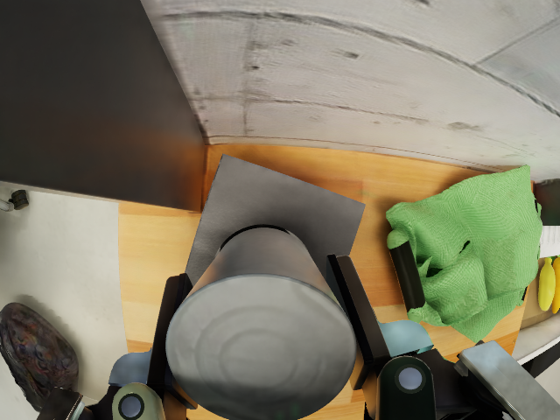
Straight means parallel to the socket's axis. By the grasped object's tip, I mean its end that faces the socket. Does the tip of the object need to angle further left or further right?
Further left
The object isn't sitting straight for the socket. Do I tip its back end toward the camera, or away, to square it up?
Toward
